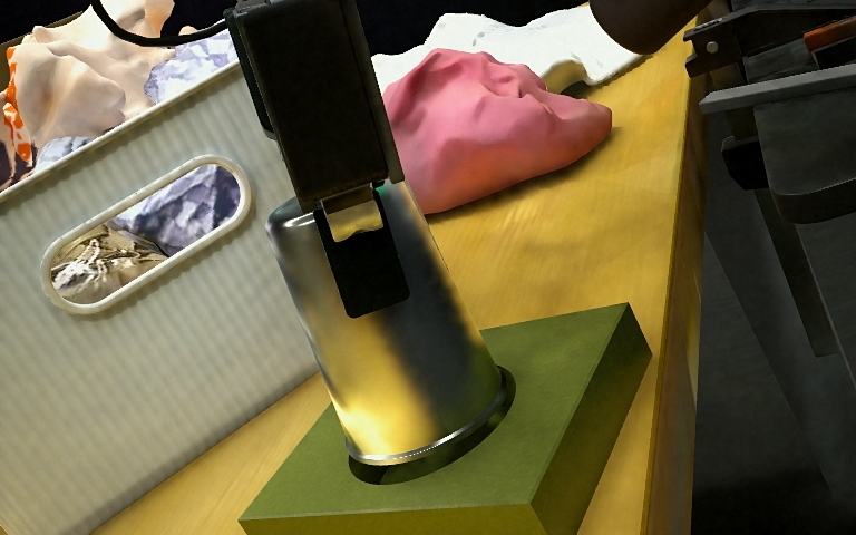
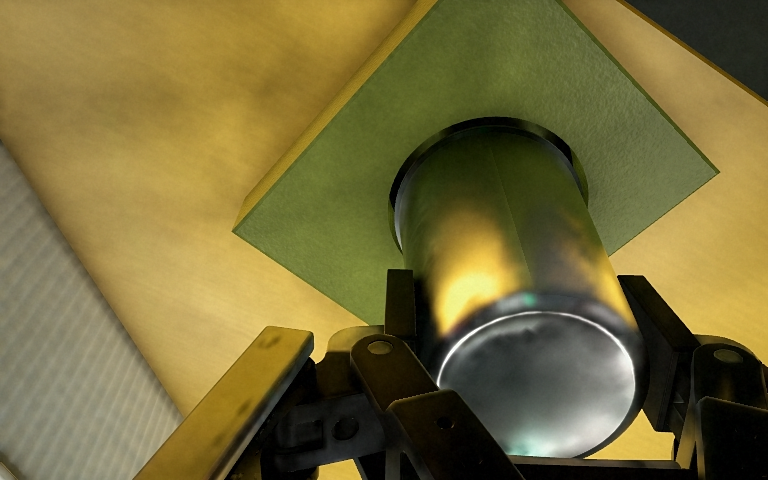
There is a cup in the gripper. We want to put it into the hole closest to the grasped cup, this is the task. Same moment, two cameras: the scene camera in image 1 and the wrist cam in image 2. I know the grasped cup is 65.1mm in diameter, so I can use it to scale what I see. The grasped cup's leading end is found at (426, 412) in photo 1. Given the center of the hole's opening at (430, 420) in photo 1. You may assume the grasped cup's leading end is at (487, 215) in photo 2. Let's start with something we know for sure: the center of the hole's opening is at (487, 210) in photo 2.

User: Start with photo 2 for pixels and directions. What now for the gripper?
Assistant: Swing the cup's rear end 5 degrees farther from the camera, pivoting on its leading end. Then guide it straight in.
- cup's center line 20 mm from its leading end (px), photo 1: (406, 367)
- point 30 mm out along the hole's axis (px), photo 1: (394, 356)
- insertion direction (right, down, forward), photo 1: [0.45, 0.83, 0.33]
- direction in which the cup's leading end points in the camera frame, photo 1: [0.37, 0.88, 0.30]
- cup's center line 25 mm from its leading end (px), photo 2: (497, 249)
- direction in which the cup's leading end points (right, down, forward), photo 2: [0.03, -0.46, 0.89]
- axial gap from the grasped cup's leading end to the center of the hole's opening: 4 mm
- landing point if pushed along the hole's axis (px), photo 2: (486, 210)
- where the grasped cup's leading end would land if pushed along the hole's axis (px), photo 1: (430, 419)
